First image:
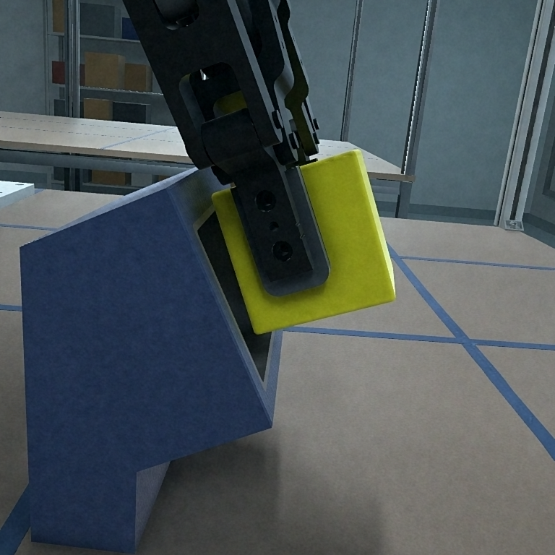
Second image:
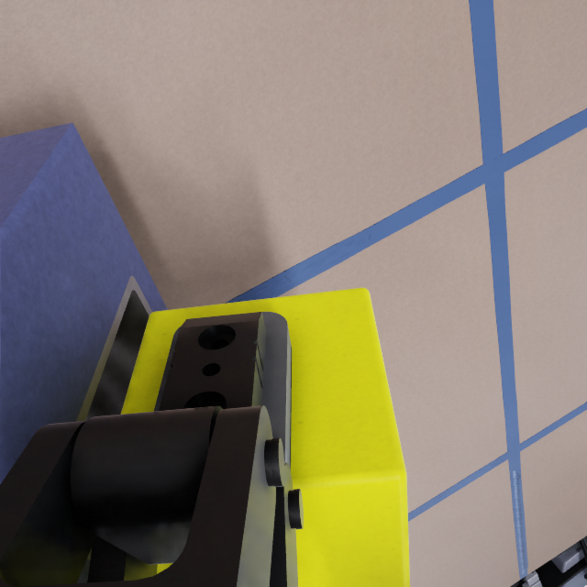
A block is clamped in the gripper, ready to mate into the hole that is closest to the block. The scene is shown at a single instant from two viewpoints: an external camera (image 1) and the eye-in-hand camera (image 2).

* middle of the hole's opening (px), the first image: (240, 285)
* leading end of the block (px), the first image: (248, 253)
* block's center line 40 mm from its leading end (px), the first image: (351, 224)
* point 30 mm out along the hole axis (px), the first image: (316, 257)
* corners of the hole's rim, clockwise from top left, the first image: (221, 203), (272, 325), (263, 383), (196, 231)
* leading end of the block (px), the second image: (158, 471)
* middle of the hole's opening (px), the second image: (151, 453)
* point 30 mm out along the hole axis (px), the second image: (276, 440)
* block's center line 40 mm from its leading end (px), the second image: (345, 452)
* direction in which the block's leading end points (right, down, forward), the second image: [-0.99, 0.12, 0.06]
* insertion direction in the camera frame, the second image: [-0.97, 0.14, 0.18]
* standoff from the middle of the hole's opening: 6.1 mm
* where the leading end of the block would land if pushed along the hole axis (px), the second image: (132, 473)
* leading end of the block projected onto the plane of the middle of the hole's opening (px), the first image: (233, 259)
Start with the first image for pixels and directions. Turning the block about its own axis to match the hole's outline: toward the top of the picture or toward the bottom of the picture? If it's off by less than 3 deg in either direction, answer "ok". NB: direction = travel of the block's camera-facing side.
down
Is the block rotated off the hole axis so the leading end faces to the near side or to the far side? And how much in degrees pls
far side, 5 deg
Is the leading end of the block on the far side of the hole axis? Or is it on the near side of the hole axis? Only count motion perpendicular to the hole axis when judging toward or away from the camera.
far side
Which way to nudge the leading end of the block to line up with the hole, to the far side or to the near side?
near side
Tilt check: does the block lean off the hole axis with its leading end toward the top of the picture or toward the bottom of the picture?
up
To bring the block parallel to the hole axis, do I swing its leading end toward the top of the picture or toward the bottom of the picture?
down
